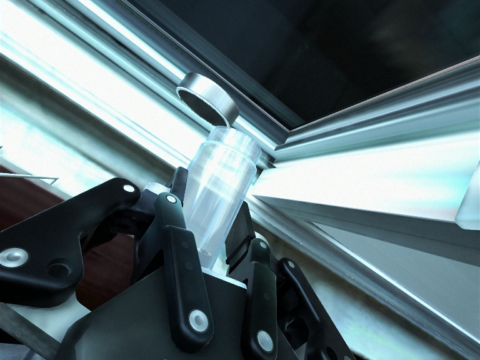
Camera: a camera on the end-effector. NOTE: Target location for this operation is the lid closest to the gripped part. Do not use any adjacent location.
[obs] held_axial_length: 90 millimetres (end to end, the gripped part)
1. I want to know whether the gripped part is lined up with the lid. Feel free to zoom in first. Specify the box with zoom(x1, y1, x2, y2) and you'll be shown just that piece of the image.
zoom(90, 10, 330, 250)
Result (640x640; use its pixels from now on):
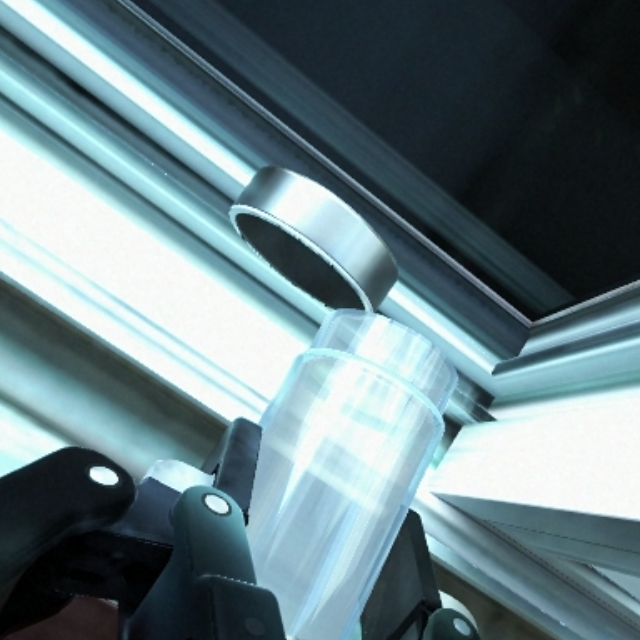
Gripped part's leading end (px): (390, 353)
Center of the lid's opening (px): (301, 267)
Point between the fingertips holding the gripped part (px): (313, 491)
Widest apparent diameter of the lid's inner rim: 162 px
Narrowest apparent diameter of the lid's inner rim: 39 px
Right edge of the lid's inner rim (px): (365, 314)
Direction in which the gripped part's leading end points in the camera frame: [0.41, -0.87, 0.27]
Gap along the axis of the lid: 5.3 mm
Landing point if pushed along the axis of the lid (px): (401, 337)
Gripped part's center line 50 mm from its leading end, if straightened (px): (283, 512)
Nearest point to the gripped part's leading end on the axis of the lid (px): (289, 284)
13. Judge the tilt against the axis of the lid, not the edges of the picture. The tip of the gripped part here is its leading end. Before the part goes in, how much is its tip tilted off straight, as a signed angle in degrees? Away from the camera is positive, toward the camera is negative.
+11°
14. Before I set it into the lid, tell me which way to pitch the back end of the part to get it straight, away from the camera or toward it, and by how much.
Away from the camera by 11°
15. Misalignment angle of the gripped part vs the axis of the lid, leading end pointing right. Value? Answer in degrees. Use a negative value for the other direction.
-6
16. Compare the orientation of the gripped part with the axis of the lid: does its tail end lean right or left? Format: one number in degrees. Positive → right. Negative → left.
6
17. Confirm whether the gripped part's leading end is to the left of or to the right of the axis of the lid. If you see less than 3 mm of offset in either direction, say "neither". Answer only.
Right
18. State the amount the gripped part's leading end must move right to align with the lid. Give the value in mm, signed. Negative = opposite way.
-31.4
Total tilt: 12°
